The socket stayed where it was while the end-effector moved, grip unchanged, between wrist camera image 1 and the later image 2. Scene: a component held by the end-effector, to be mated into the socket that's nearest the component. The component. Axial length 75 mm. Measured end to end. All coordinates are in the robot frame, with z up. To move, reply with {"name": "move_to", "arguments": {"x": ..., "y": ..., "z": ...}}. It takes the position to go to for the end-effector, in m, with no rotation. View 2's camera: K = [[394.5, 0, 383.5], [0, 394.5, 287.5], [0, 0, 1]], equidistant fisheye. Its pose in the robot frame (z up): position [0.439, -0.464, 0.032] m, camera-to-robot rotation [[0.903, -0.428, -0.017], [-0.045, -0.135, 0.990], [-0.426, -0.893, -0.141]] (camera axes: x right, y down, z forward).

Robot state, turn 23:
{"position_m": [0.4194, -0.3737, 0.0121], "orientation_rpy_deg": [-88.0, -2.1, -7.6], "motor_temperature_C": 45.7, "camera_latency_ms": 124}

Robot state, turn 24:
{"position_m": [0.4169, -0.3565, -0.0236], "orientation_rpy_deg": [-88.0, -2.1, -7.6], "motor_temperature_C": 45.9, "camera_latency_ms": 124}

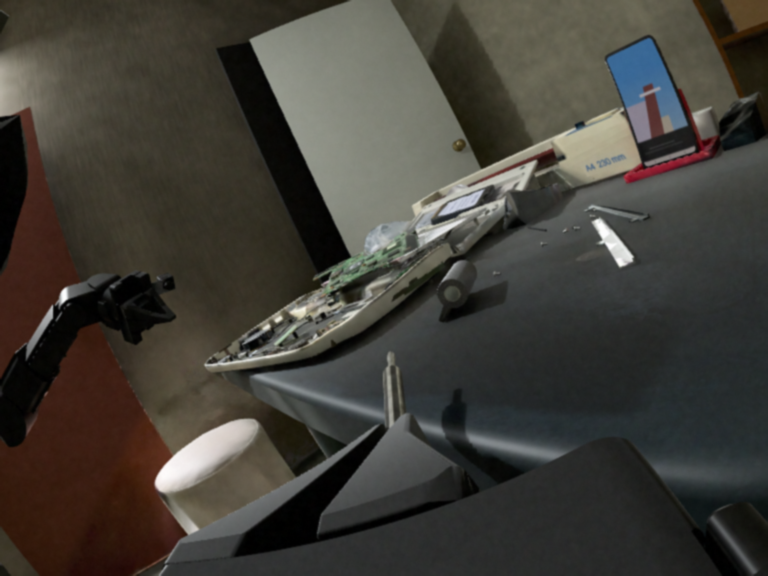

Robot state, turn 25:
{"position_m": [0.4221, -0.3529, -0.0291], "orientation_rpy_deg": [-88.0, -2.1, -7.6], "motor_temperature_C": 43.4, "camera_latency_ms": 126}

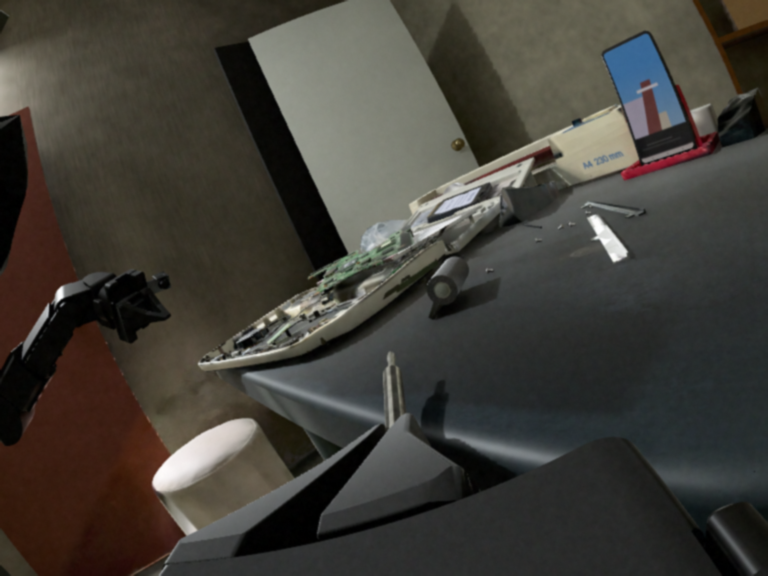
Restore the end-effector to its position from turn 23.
{"name": "move_to", "arguments": {"x": 0.4194, "y": -0.3737, "z": 0.0121}}

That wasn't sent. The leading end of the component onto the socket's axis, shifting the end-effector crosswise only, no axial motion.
{"name": "move_to", "arguments": {"x": 0.4253, "y": -0.3544, "z": -0.0304}}

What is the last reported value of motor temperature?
43.4 C
